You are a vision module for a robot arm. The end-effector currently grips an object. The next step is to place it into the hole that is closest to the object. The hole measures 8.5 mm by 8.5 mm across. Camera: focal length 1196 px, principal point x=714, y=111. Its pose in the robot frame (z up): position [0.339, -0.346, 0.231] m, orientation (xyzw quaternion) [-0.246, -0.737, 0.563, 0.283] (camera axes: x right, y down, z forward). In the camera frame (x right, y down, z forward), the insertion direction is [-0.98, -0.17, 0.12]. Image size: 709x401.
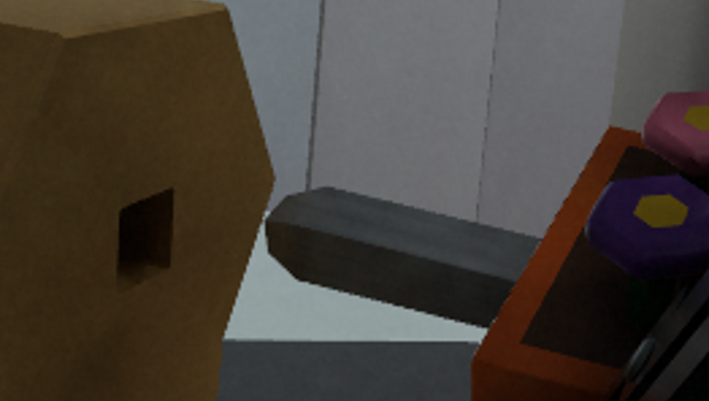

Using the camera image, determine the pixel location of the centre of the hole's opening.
x=146, y=239

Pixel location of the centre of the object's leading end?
x=275, y=223

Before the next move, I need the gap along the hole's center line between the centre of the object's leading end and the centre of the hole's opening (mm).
10.2

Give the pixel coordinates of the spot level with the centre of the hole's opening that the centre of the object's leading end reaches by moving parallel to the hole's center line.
x=179, y=205

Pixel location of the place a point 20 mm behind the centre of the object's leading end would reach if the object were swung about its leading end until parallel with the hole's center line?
x=469, y=260

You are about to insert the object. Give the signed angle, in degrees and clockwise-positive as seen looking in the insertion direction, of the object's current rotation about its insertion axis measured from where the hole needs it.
-20.8°

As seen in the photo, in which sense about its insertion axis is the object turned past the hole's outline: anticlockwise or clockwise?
anticlockwise

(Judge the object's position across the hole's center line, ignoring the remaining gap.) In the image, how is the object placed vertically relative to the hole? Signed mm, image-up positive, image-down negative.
+3.8 mm

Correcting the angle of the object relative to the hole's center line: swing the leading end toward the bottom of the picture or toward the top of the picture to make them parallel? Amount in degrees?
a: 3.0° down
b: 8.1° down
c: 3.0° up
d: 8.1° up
a

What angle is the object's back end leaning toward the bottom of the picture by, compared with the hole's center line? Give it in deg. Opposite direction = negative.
+3.0

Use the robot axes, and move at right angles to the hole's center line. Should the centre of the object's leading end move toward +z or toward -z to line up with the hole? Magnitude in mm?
2.0 mm -z

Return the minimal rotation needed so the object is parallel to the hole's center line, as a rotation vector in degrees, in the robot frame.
[2, 2, 1]

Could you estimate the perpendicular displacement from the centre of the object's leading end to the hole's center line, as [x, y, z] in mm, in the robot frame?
[4.1, 3.2, -2.0]

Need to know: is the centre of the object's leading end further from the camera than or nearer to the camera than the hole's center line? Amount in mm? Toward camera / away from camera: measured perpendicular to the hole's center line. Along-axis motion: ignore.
4.1 mm further

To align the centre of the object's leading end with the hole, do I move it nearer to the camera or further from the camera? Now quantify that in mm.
4.1 mm nearer
